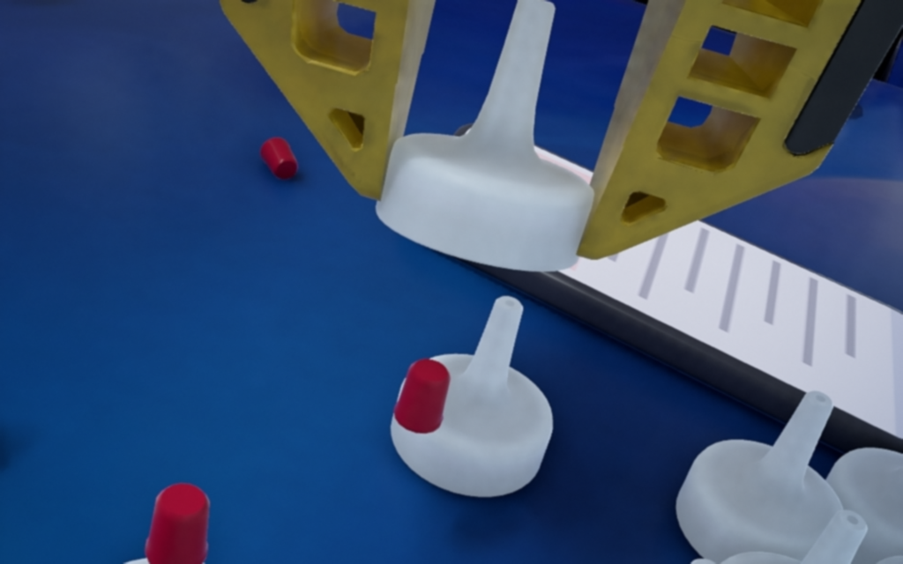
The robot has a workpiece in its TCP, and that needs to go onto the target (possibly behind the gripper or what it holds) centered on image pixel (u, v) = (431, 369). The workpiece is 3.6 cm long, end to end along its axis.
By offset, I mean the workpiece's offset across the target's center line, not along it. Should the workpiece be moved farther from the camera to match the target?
No

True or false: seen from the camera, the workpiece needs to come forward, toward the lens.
True

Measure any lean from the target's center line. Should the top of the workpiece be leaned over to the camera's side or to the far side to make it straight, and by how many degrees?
To the camera's side, 15.4 degrees.

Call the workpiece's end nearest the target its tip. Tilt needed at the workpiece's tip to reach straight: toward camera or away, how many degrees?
Away, 15.4°

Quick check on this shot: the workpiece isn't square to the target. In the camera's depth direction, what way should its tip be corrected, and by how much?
Away from the camera, 15.4°

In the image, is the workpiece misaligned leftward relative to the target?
No

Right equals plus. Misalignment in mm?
1.2 mm

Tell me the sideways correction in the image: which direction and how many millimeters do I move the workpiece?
Left, 1.2 mm
